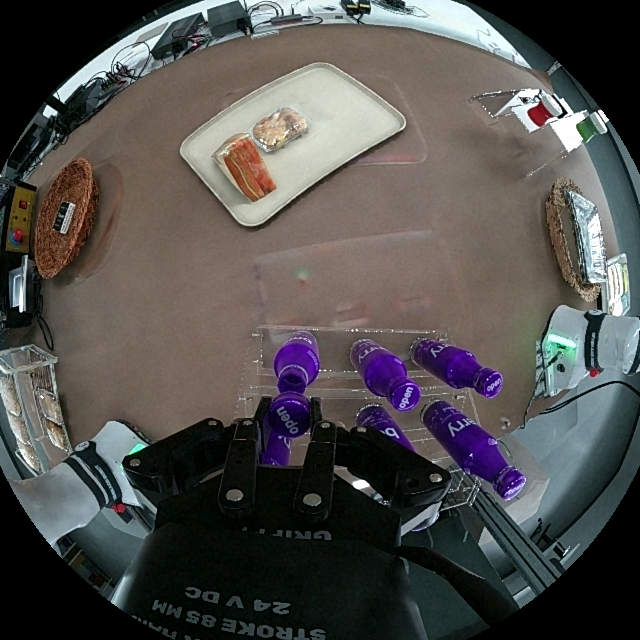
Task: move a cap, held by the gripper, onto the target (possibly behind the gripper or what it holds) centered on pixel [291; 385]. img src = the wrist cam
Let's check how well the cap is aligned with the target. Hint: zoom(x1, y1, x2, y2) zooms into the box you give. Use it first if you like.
zoom(240, 350, 340, 450)
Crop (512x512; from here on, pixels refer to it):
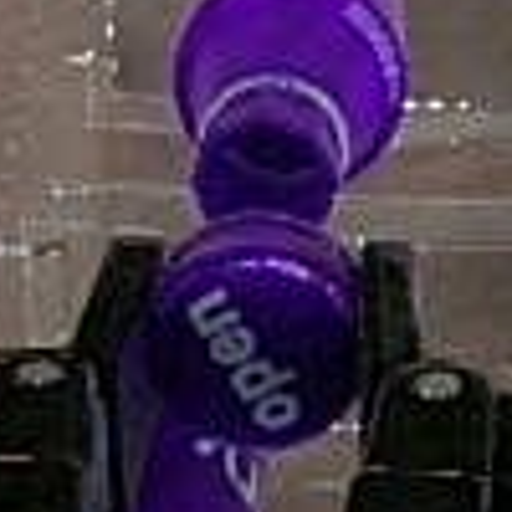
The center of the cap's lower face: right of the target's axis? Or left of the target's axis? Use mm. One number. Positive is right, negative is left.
3.8
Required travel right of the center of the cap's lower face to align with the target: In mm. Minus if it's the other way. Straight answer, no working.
-3.8
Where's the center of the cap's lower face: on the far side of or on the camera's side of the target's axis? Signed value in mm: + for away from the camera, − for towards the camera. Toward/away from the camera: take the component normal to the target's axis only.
6.7
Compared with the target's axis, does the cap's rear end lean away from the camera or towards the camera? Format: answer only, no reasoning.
Towards
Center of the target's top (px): (264, 184)
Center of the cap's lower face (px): (263, 312)
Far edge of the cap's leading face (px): (242, 407)
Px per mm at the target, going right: 6.3
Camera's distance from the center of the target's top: 20.0 cm
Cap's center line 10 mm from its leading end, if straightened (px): (256, 346)
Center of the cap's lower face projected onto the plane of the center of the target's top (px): (279, 226)
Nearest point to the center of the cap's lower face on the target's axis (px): (244, 264)
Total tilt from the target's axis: 7°
